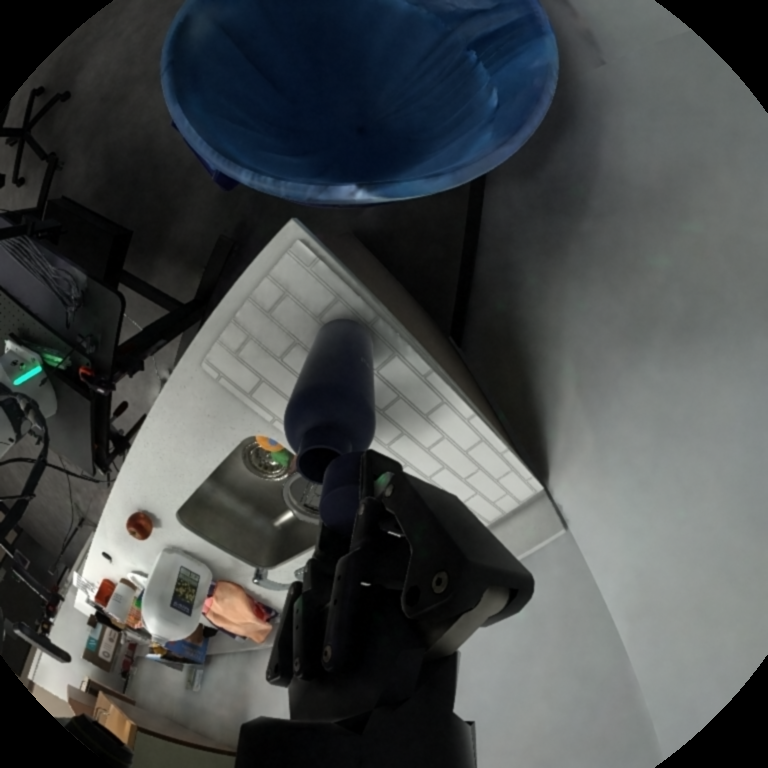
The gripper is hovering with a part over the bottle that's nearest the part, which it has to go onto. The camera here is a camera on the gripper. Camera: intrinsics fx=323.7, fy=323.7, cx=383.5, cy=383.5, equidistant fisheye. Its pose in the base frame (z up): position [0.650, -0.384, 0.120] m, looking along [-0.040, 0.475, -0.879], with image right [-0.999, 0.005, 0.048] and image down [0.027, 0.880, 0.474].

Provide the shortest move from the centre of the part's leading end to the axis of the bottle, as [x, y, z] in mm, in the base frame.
[26.2, 12.8, 0.0]
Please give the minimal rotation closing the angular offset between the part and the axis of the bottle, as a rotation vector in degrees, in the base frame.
[-4, -1, 0]
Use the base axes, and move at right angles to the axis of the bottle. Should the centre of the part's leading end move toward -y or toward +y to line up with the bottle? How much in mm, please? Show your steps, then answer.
Move to the right ≈ -24.0 mm, along [-0.99, 0.14, 0.00]
Move away from the viewer ≈ 16.5 mm, along [0.14, 0.99, 0.00]
y: -24.0 × 0.14 + 16.5 × 0.99 = 13.0 mm
Answer: +y, 13.0 mm
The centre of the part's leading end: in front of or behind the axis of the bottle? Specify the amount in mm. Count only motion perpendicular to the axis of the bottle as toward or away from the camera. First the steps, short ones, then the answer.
Leading end at (361,479), bottle at (323,466)
Gap along the axis ≈ 25.6 mm
Pushed straight on, it lands at (361,451)
Its miss has a component of 18.9 px toward the viewer
Scale that way ≈ 1.15 px/mm
Offset = 18.9 / 1.15 = 16.4 mm
Answer: In front, 16.4 mm
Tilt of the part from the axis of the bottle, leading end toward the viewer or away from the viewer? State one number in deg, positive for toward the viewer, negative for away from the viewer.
-4
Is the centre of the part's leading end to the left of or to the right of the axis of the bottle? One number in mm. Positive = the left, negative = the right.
-24.0
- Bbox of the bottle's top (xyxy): [296, 445, 350, 485]
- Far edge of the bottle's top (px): (322,485)
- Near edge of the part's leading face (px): (365,450)
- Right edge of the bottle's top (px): (350,469)
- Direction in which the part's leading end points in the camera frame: [-0.03, -0.42, 0.91]
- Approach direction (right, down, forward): [-0.05, -0.47, 0.88]
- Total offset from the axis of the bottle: 29.2 mm
